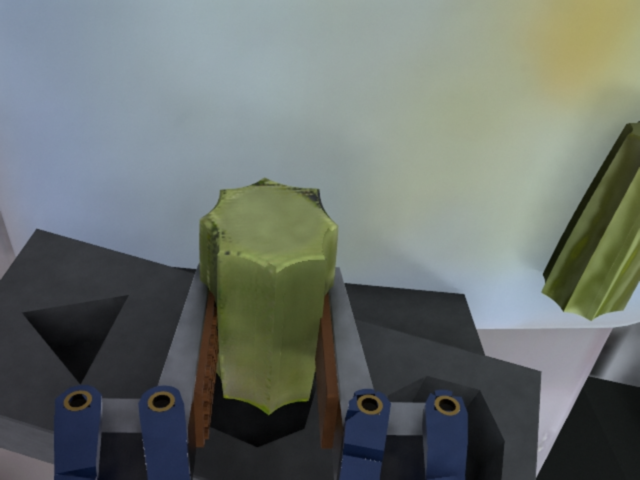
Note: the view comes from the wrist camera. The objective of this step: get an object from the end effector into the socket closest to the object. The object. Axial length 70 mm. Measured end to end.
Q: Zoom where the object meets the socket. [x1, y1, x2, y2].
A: [80, 90, 460, 470]
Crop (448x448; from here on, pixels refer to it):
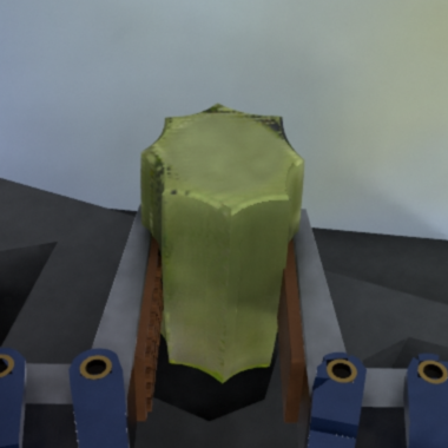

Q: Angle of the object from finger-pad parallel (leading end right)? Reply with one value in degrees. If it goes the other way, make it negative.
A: 0.0

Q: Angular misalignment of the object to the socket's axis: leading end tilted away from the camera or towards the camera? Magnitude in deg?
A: 9.4° towards

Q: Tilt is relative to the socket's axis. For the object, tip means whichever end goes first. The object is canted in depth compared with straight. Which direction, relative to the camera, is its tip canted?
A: Toward the camera

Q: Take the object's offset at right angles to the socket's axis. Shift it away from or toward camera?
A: Toward

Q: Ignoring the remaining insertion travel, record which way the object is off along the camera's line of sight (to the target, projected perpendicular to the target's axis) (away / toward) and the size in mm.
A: Away, 4.3 mm

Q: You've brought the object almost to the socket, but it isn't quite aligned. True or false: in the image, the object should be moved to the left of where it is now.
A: True

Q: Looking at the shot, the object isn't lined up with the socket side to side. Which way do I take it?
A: Left

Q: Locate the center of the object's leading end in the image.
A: [220, 326]

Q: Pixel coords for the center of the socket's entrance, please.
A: [208, 344]

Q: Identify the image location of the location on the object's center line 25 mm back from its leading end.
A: [222, 273]

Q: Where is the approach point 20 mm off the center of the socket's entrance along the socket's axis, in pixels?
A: [209, 314]

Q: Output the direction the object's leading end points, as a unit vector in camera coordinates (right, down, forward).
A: [-0.08, 0.72, 0.69]

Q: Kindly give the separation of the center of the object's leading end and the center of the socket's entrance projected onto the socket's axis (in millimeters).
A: 3.3

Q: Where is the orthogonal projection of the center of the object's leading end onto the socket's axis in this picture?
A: [208, 339]

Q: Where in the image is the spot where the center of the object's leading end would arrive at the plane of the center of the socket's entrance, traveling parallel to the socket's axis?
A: [220, 331]
